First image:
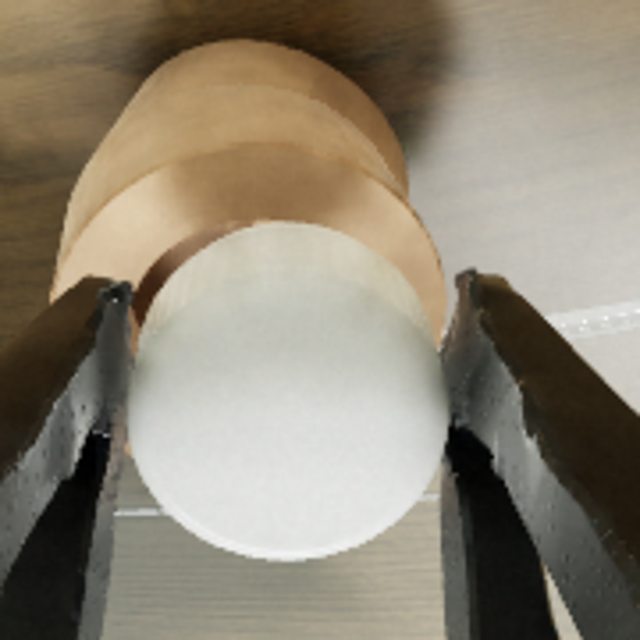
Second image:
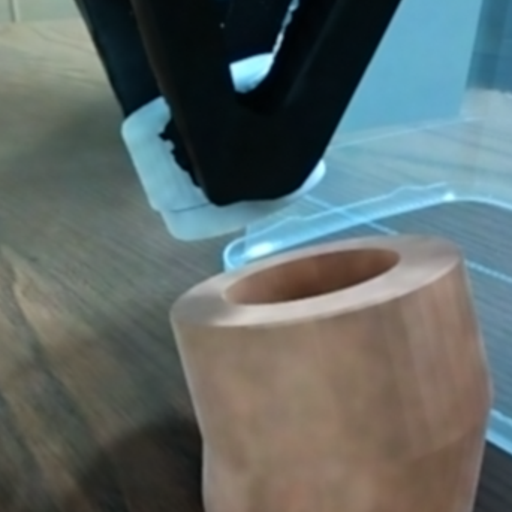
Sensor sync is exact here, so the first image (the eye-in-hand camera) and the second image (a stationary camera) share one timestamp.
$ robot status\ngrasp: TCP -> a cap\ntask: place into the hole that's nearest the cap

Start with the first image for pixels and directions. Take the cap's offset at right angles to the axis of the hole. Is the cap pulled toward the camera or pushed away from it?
pulled
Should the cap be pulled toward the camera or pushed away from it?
pushed
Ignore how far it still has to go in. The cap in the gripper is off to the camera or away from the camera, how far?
To the camera, 6.4 mm.
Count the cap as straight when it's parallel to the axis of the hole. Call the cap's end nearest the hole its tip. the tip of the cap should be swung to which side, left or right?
left
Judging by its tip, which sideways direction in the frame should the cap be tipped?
Left
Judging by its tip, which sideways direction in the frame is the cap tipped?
Right
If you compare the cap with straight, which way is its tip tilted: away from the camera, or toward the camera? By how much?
Away from the camera, 13 degrees
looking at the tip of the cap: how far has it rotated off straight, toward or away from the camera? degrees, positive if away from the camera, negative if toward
+13°
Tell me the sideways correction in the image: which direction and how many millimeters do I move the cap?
Left, 3.6 mm
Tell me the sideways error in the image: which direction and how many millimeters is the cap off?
Right, 3.6 mm
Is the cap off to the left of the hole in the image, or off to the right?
It's off to the right.
